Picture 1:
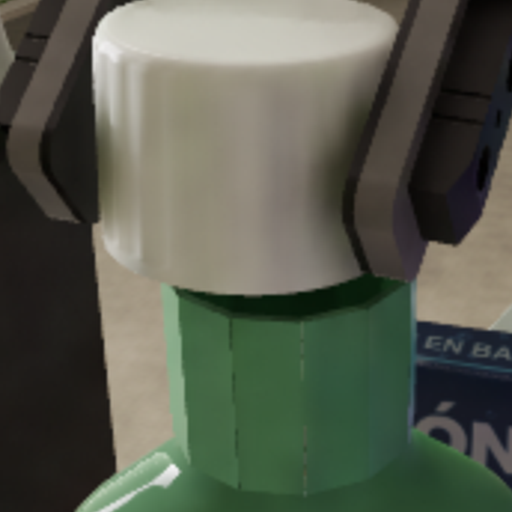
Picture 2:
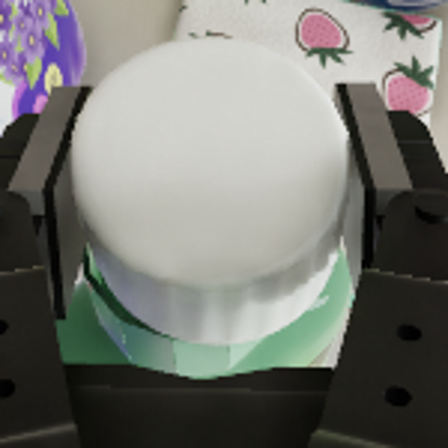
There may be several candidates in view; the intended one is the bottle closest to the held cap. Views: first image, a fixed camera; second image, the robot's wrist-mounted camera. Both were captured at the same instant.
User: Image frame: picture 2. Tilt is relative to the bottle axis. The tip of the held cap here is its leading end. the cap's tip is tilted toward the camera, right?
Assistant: no
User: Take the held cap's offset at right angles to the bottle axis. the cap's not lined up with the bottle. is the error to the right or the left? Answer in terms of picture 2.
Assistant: to the right
